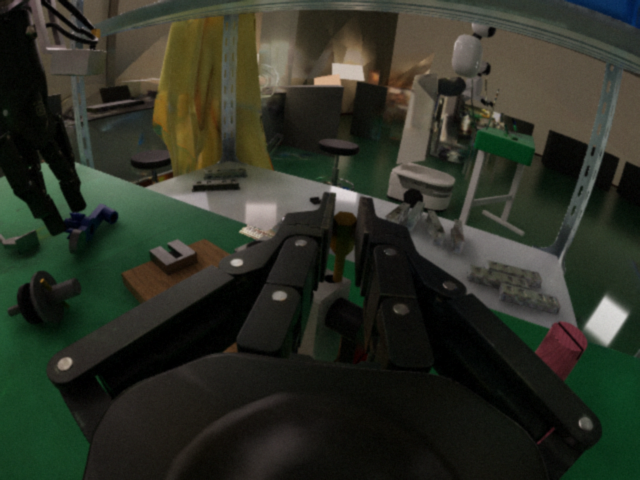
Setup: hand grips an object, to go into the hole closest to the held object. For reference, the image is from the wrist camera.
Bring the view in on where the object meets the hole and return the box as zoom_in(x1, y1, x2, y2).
zoom_in(270, 230, 370, 330)
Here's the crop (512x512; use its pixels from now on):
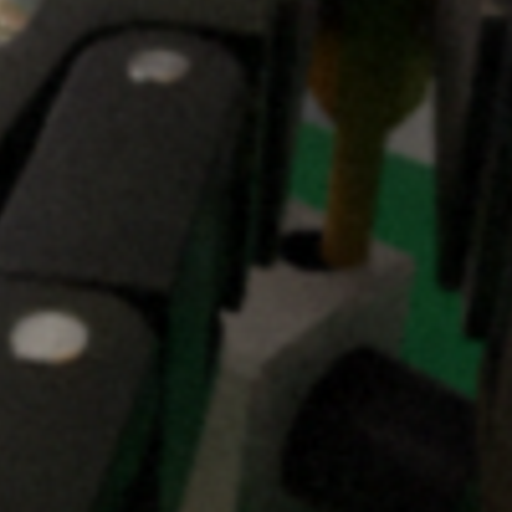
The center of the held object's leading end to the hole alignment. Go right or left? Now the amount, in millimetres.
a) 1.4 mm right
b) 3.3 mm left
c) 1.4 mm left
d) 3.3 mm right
b
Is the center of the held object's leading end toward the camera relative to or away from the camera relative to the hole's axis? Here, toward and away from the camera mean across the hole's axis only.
toward
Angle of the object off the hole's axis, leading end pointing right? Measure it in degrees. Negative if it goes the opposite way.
0.8
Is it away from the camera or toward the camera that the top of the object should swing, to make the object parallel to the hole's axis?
away
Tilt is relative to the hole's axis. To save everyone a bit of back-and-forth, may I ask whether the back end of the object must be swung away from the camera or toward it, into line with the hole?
Away
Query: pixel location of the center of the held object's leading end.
[344, 256]
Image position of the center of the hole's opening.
[313, 250]
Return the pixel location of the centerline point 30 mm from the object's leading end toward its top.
[374, 36]
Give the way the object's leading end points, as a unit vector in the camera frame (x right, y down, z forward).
[-0.05, 0.75, 0.66]
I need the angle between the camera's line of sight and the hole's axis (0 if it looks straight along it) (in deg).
55.7°
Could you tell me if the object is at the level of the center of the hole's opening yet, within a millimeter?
yes
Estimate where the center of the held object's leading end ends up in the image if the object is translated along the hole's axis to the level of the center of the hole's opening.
[343, 264]
